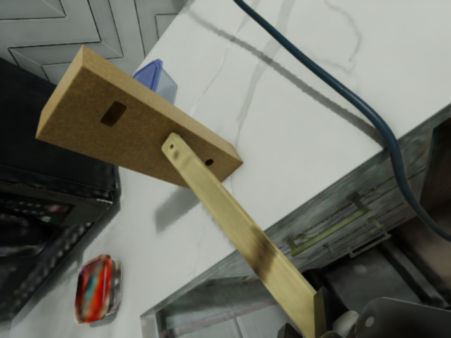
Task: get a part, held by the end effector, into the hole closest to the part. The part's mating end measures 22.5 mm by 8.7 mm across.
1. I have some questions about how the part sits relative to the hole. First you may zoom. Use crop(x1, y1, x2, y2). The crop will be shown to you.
crop(130, 80, 250, 200)
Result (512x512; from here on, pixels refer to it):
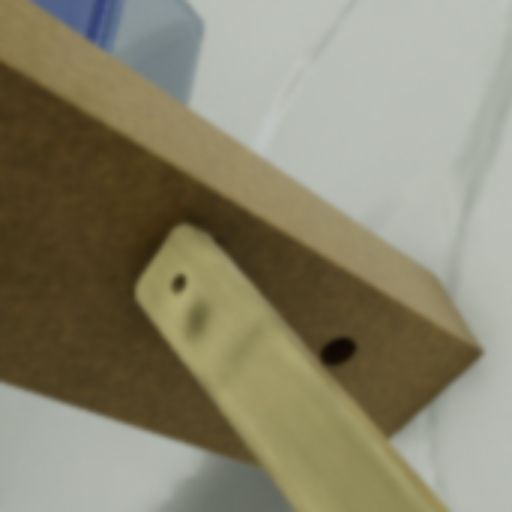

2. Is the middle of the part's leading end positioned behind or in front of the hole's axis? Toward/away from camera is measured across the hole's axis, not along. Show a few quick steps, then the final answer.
Leading end at [167, 259], hole at [175, 269]
Gap along the axis ≈ 2.5 mm
Pushed straight in, it lands at [164, 252]
Its miss has a component of 18.9 px toward the viewer
Scale that way ≈ 3.18 px/mm
Offset = 18.9 / 3.18 = 5.9 mm
=> In front

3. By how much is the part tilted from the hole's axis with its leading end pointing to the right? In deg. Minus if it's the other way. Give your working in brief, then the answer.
Leading end at [167, 259]
50 mm back along its center line: [266, 380]
If it were straight, that would be at [221, 409]
The difference has a component of 52.2 px to the right
At about 4.87 px/mm, that's 52.2 / 4.87 = 10.7 mm
Its back end leans asin(10.7 / 50) = 12° that way, so its leading end points to the left
=> -12

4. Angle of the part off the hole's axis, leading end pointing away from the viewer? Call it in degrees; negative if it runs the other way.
3

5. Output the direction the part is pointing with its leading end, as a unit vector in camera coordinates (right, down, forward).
[-0.57, -0.58, 0.59]

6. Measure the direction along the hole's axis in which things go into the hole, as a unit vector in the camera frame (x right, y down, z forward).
[-0.38, -0.70, 0.60]
